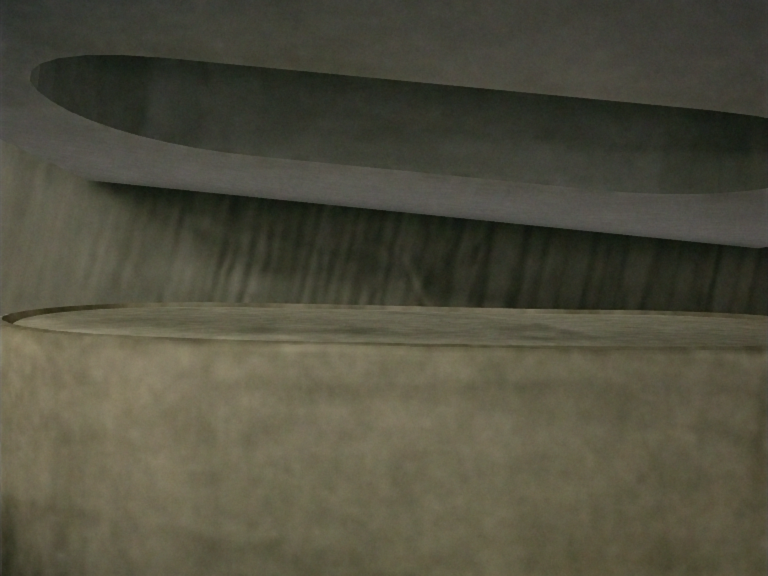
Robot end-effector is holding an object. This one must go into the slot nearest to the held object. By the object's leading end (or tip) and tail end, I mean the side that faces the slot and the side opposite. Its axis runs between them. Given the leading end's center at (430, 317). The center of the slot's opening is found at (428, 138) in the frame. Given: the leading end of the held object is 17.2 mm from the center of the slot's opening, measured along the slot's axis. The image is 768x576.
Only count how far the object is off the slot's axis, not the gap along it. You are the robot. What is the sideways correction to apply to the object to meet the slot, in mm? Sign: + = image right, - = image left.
-2 mm
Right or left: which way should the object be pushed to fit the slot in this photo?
It should be pushed to the left.
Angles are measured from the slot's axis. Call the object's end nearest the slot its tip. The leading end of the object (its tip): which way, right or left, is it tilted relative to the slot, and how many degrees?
Left, 5°
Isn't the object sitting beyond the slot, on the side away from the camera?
No
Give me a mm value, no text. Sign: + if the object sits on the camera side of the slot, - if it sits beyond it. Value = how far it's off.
7
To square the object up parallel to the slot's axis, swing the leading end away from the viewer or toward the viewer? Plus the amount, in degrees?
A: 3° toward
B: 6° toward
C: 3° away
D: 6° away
D
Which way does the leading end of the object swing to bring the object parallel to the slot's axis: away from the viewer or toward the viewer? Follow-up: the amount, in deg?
6° away
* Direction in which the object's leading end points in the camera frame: [0.01, -1.00, -0.05]
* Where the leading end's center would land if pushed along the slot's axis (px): (450, 119)
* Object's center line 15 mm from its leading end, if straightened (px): (412, 492)
